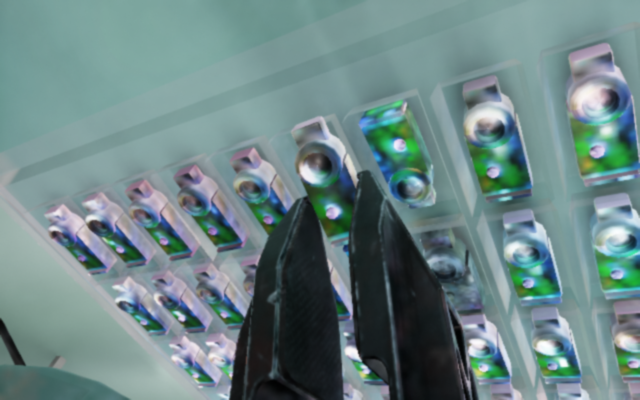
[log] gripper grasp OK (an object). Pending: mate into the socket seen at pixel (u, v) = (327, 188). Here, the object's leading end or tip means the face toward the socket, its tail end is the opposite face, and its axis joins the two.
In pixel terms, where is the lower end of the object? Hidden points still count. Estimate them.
(333, 176)
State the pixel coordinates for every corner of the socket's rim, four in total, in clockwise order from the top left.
(264, 140), (331, 120), (385, 232), (324, 242)
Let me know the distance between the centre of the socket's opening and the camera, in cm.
14.1 cm
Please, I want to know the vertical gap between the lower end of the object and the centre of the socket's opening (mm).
8.9
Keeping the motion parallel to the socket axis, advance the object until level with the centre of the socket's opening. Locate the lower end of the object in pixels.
(340, 157)
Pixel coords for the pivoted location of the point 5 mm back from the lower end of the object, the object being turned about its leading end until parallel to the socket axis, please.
(328, 187)
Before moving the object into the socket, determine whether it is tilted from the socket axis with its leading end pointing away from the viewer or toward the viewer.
Away
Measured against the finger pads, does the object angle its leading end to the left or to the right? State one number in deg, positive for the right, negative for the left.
0
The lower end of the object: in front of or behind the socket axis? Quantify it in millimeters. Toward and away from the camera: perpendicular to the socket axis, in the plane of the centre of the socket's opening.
12.2 mm in front
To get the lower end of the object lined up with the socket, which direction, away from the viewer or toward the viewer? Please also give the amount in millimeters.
12.2 mm away
